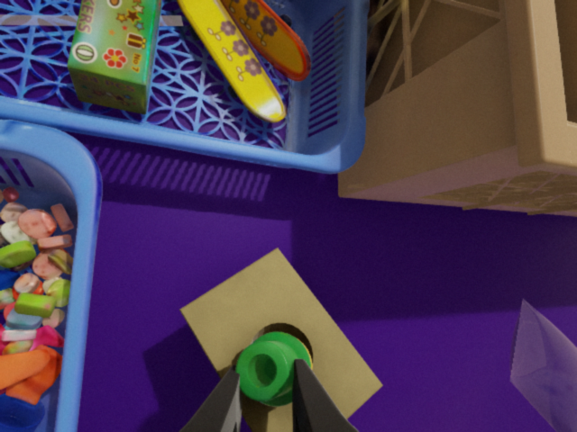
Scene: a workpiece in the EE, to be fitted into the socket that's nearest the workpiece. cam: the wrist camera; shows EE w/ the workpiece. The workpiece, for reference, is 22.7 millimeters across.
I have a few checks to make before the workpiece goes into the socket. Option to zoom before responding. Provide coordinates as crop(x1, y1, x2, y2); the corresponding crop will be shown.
crop(180, 262, 350, 432)
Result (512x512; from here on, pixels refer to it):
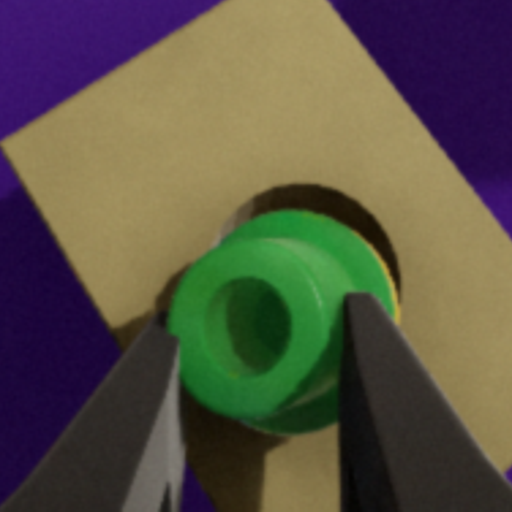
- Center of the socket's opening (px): [302, 284]
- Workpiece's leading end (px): [304, 316]
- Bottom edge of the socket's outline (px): [301, 396]
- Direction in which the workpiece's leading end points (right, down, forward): [0.15, 0.36, 0.92]
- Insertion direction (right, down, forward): [-0.10, 0.48, 0.87]
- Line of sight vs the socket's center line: 9°
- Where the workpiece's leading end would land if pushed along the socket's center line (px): [301, 320]
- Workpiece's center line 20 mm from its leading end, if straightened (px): [321, 295]

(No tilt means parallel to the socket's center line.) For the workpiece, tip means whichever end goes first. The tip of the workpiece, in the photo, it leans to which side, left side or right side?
right

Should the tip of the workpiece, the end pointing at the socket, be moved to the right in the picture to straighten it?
No

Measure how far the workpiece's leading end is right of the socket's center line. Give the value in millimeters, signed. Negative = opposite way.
-0.1

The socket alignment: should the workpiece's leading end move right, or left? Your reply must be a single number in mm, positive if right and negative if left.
0.1

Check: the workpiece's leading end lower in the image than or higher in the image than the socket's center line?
Lower

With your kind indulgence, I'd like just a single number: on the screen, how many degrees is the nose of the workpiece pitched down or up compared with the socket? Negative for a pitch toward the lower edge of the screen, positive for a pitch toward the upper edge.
+7°

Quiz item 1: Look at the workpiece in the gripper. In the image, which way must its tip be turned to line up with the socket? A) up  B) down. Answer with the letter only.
B
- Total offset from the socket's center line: 4.0 mm
